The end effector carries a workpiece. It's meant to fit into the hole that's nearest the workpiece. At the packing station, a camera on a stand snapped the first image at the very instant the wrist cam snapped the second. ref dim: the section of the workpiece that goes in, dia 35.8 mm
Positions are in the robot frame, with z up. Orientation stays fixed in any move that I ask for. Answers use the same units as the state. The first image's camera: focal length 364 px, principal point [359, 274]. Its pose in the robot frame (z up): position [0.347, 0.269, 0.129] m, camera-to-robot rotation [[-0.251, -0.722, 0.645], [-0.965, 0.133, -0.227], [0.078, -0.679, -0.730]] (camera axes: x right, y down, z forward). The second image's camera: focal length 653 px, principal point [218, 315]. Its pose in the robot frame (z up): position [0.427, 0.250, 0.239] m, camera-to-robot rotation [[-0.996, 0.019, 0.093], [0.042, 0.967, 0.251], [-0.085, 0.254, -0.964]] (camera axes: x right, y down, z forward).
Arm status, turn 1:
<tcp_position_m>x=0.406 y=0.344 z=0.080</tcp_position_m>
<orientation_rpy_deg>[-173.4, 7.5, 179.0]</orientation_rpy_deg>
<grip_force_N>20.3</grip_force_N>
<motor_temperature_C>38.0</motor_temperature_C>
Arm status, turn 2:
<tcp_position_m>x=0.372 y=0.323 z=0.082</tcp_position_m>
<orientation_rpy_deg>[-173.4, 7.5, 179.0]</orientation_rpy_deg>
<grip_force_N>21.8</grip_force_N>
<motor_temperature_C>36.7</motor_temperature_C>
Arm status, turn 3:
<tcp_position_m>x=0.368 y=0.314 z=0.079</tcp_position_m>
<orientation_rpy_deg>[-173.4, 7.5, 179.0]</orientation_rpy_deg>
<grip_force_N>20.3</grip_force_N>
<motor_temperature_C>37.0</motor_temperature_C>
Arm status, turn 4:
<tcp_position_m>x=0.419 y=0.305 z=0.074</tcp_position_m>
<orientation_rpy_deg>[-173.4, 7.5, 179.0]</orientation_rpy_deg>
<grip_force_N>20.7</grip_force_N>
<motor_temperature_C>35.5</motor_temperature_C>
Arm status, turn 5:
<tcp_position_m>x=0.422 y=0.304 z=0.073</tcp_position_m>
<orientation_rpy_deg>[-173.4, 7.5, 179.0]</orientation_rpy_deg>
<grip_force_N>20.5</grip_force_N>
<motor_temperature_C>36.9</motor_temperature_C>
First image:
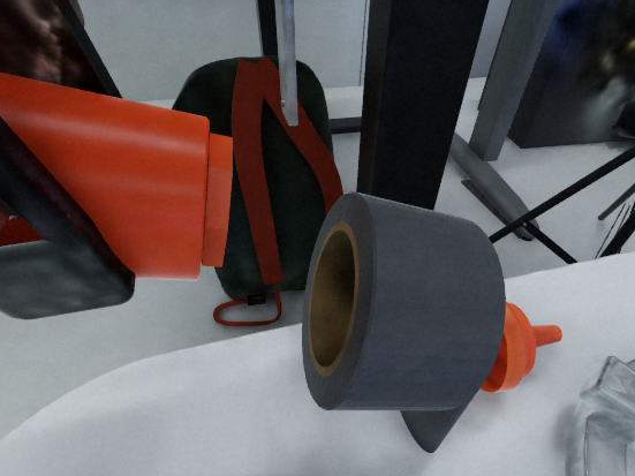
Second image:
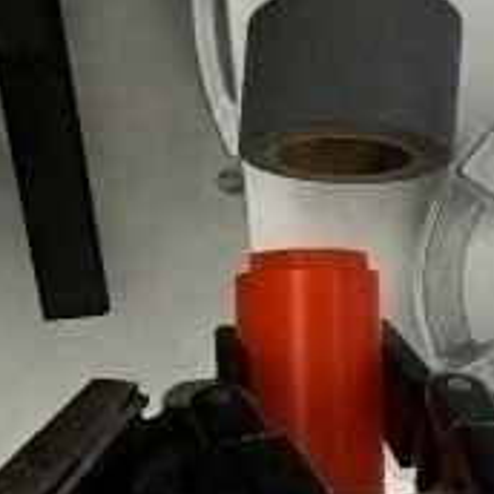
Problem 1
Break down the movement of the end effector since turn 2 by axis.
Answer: x=0.050 y=-0.019 z=-0.009
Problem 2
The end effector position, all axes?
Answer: x=0.422 y=0.304 z=0.073
